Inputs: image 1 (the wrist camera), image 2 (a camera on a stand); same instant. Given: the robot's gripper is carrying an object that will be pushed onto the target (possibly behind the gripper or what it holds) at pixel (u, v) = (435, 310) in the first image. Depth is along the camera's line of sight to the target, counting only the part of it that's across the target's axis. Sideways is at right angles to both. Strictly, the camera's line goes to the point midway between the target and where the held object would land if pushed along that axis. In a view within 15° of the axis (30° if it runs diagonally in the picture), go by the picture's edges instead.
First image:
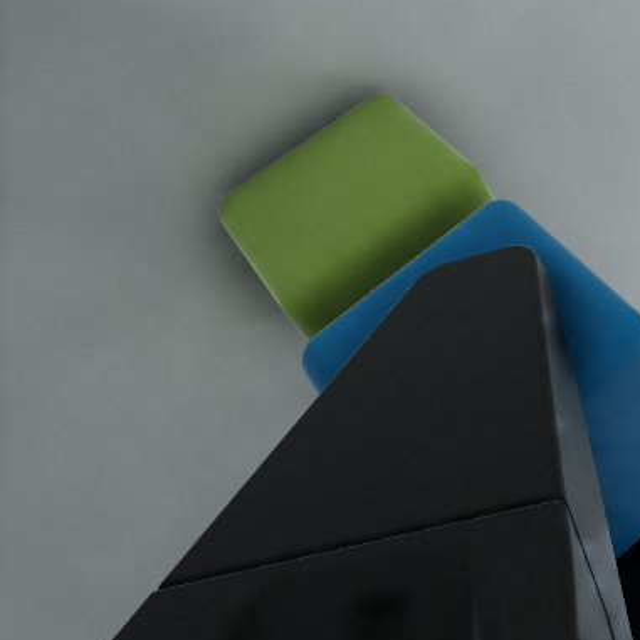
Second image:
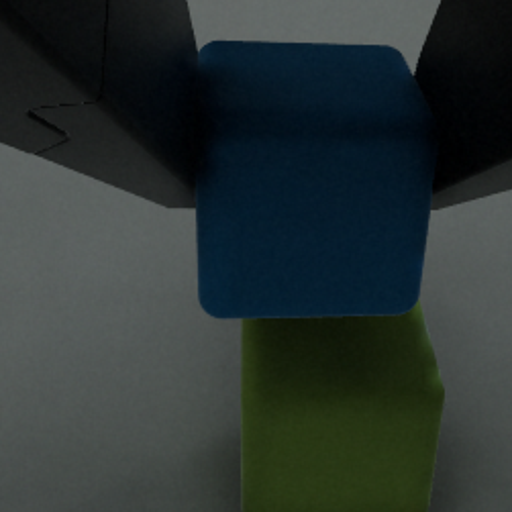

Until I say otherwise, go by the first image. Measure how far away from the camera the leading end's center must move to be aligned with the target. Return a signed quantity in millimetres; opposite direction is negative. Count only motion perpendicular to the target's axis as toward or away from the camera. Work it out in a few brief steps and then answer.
The first image: leading end at (452, 337), target at (435, 310)
The second image: leading end at (302, 267), target at (339, 331)
Let g be the gap along the axis, d the offset away from the first image's camera, and s the offset to the right in the first image
s ≈ -0.6 mm
In the first image it looks 3.4 mm out along the axis: 0.66 g + 0.75 d = 3.4
In the second image it looks -5.2 mm across the axis (right is positive): 0.98 d - 0.2 s = -5.2
Solving: g = 11.3 mm, d = -5.4 mm
=> 5.4

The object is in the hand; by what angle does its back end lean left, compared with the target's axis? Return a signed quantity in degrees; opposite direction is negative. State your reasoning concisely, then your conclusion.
Leading end at (452, 337)
10 mm back along its center line: (498, 390)
If it were straight, that would be at (498, 389)
The difference has a component of 0.8 px left
At about 10.27 px/mm, that's 0.8 / 10.27 = 0.1 mm
Its back end leans asin(0.1 / 10) = 1° that way, so its leading end points right
=> 1

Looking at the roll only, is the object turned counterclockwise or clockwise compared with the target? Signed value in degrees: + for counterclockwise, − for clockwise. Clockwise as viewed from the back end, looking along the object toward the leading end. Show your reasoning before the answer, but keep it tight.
Across its leading end, its midline runs from (355, 416) to (545, 263)
Matched to the target, that would run from (353, 413) to (547, 266)
So it's rolled about 2° counterclockwise
=> 2

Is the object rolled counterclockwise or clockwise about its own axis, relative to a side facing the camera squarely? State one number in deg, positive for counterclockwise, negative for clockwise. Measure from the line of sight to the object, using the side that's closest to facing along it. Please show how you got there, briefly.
Across its leading end, its midline runs from (355, 416) to (545, 263)
Square to the camera, that would run from (357, 418) to (544, 260)
So it's rolled about 2° clockwise
=> -2

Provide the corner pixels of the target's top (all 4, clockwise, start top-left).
(287, 308), (477, 170), (558, 311), (397, 437)

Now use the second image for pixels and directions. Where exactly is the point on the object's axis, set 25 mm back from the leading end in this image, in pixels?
(311, 85)

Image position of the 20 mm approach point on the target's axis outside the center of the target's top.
(346, 204)

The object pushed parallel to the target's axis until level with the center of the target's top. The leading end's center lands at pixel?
(300, 336)

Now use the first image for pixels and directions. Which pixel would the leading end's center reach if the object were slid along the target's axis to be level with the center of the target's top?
(407, 286)

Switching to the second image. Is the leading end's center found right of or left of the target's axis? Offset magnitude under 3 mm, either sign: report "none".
left

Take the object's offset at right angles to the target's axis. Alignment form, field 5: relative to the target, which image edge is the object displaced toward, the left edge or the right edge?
Left edge
